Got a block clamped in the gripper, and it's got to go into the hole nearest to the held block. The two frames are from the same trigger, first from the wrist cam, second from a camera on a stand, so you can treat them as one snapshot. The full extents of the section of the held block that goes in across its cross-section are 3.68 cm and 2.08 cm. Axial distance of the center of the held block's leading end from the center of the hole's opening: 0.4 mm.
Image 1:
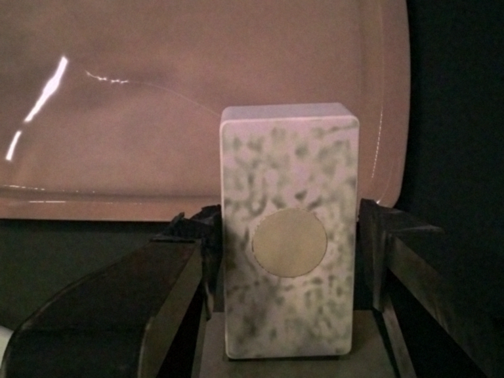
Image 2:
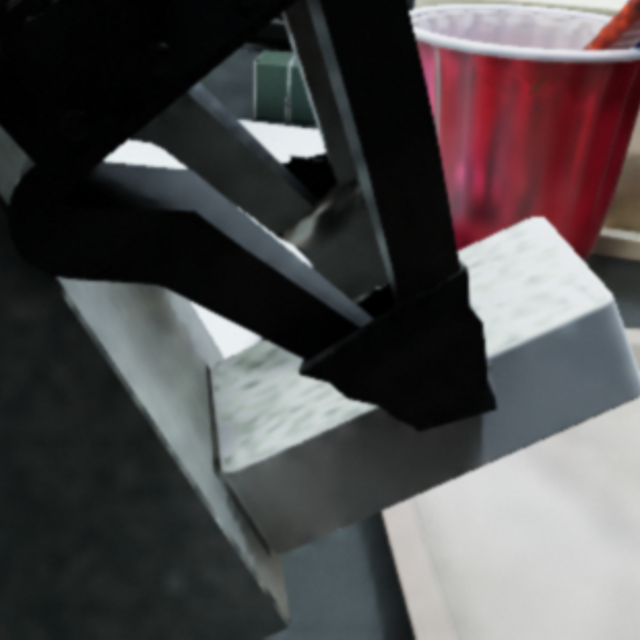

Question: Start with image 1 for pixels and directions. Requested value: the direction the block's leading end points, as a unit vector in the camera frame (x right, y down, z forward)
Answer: [0.03, 0.95, 0.31]
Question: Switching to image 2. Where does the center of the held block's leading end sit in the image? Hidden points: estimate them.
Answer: [239, 456]
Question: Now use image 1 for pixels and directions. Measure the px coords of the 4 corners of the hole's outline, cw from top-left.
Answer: [226, 320], [340, 318], [350, 360], [222, 361]
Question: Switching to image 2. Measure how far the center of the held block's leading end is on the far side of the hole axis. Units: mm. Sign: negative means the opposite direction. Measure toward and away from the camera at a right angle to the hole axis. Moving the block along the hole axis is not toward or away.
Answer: 0
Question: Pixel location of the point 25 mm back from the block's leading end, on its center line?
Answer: [360, 401]
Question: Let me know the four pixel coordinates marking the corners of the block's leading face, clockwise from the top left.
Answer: [208, 365], [254, 440], [273, 559], [220, 477]
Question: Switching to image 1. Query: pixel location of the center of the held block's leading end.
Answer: [286, 337]
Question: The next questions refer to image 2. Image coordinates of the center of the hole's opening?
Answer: [236, 454]
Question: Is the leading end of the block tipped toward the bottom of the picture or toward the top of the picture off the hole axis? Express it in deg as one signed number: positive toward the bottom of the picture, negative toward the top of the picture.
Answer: -0.7
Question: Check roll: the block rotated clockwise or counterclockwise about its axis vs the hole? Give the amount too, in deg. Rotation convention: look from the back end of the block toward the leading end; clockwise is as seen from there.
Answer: Counterclockwise, 1.9°
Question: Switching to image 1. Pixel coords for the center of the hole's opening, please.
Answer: [284, 339]
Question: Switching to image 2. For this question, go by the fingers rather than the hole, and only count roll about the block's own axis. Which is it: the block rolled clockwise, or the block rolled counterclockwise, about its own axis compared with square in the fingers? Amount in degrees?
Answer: Counterclockwise, 1.5°
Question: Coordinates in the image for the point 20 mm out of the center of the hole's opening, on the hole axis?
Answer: [332, 409]
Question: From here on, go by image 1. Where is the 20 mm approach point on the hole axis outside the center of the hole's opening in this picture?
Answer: [284, 281]
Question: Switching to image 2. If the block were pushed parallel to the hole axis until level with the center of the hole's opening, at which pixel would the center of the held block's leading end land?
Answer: [237, 457]
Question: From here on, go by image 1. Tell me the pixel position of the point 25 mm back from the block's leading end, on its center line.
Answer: [285, 264]
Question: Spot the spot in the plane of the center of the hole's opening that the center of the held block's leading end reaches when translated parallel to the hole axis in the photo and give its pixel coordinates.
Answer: [286, 338]
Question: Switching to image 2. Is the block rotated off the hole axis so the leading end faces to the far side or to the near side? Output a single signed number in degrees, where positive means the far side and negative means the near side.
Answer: -0.8
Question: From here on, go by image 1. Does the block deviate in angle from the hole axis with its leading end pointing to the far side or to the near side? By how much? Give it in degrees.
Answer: Near side, 1.0°
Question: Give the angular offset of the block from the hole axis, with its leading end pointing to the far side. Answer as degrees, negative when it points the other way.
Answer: -1.0
